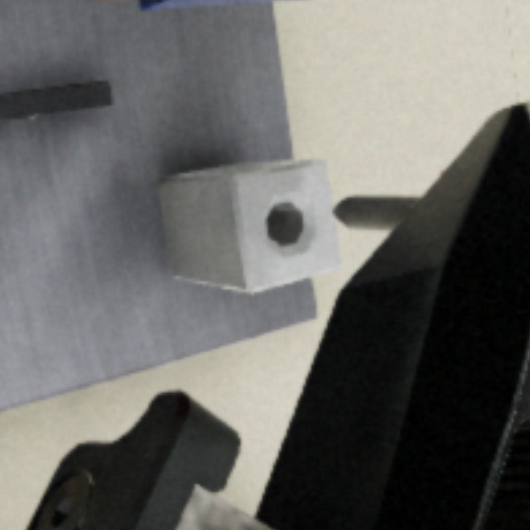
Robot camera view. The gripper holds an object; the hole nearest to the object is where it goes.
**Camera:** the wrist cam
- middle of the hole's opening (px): [290, 224]
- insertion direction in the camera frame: [-0.66, 0.02, 0.76]
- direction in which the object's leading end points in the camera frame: [-0.65, 0.02, 0.76]
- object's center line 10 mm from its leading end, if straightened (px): [370, 212]
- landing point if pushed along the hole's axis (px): [288, 210]
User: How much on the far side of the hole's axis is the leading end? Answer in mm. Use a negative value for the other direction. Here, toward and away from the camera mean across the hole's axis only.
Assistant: -0.7
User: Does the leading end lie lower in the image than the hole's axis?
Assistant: no
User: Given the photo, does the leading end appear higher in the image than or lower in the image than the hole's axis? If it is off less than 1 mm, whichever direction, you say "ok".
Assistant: higher
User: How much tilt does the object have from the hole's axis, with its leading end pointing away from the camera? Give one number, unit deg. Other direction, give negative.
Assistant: 1
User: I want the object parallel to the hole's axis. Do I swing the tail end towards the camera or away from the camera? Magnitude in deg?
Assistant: 1° away
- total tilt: 1°
